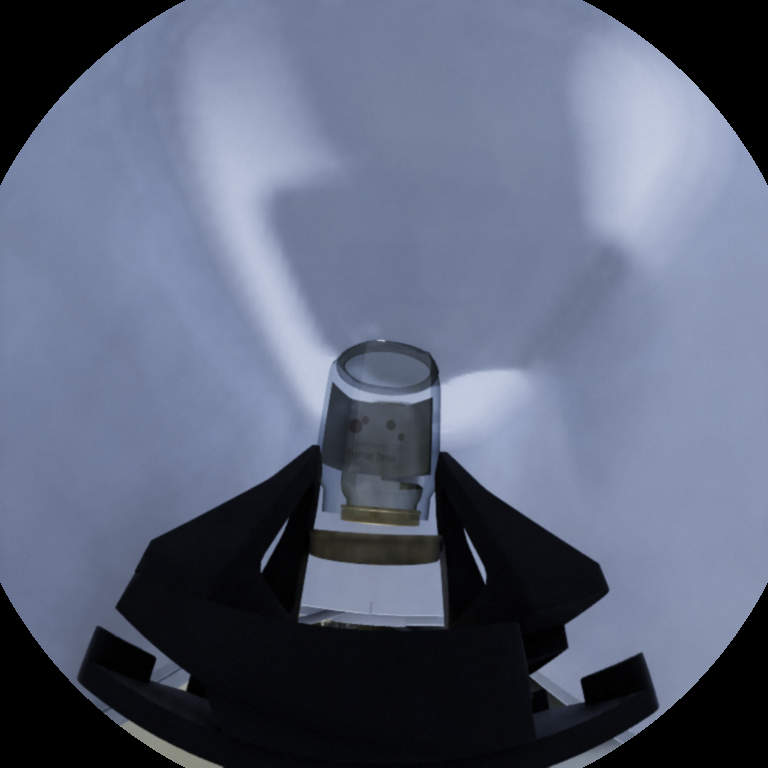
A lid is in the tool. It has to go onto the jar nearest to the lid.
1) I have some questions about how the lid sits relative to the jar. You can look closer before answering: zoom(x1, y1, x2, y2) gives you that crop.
zoom(280, 410, 490, 620)
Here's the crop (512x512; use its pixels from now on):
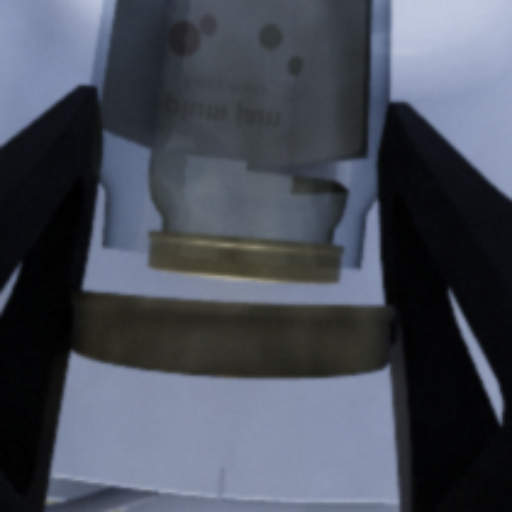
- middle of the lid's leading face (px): [232, 303]
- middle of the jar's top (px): [231, 261]
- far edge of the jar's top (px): [231, 261]
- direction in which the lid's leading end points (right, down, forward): [0.04, -0.87, 0.49]
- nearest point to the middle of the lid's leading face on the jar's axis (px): [228, 300]
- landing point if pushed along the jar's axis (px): [236, 262]
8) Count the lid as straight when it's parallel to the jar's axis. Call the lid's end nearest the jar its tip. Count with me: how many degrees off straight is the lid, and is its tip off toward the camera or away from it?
4 degrees, away from the camera.
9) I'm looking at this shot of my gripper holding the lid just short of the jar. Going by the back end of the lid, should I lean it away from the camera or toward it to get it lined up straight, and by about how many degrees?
Away from the camera, 4°
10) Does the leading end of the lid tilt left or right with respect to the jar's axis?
left
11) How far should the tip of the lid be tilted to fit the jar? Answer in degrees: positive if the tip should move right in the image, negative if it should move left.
+2°
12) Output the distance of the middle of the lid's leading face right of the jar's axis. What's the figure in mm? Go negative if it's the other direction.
+0.7
